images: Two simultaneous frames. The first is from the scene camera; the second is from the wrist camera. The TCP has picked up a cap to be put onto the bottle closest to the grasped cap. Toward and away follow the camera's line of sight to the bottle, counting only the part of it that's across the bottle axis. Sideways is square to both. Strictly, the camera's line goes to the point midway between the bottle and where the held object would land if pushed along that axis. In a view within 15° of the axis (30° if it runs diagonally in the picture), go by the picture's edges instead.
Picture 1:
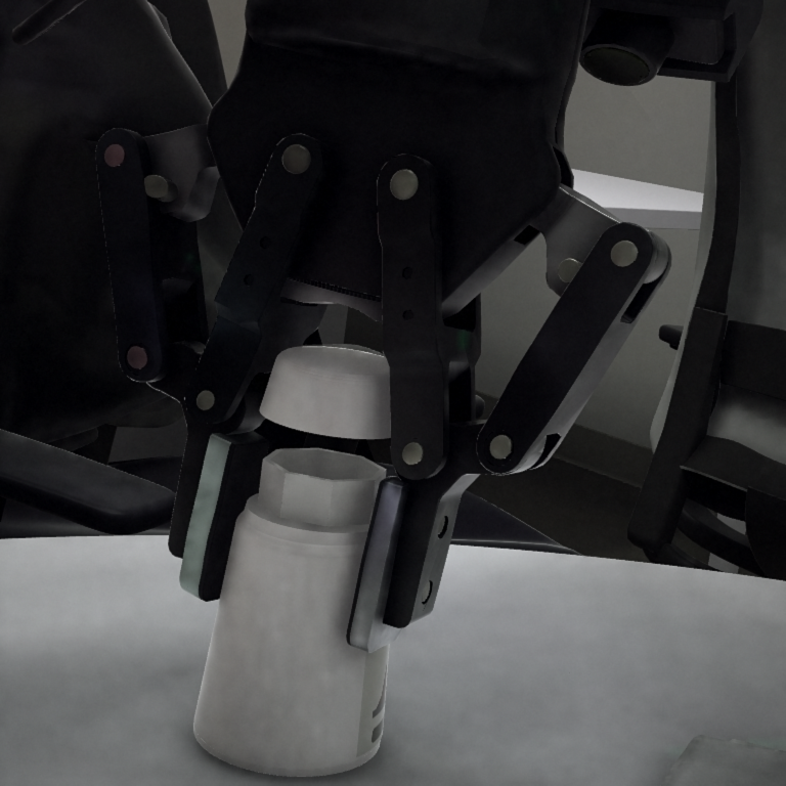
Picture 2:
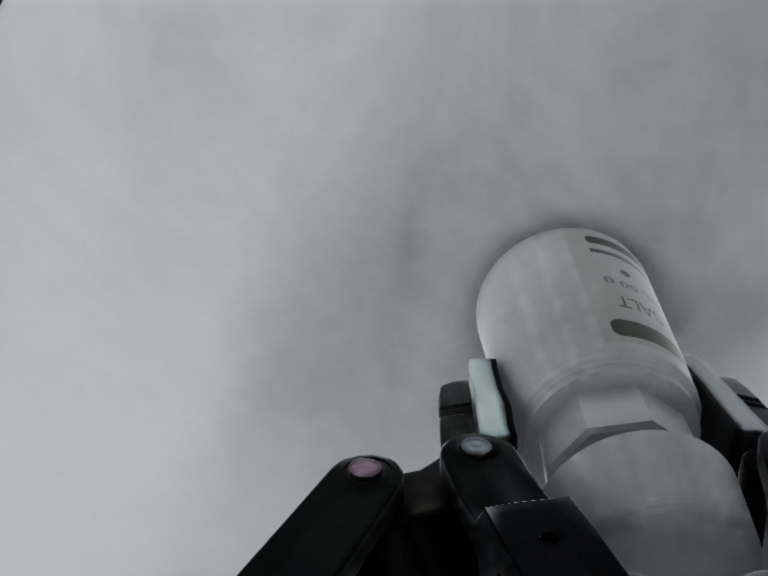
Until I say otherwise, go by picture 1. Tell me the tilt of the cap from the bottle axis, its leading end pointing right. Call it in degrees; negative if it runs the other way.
-2
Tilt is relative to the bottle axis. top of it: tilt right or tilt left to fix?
left
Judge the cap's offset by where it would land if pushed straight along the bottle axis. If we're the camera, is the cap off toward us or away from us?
away from us
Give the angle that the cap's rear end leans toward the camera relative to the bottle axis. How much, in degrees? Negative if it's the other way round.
0
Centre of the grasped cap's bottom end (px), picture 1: [332, 419]
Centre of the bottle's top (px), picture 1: [325, 464]
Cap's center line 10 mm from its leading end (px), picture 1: [339, 376]
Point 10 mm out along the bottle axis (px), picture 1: [330, 421]
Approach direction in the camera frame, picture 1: [-0.13, 0.97, 0.21]
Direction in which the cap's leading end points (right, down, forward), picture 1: [-0.16, 0.97, 0.20]
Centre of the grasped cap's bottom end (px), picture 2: [636, 514]
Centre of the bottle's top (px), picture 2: [624, 483]
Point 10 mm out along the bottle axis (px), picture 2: [638, 525]
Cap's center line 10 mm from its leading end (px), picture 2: [654, 561]
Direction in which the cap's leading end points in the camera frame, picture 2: [0.03, -0.44, 0.90]
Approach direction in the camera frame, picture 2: [0.05, -0.45, 0.89]
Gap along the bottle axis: 10.0 mm
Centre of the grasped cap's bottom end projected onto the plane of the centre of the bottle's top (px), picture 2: [622, 473]
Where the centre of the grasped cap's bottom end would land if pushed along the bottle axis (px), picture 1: [327, 461]
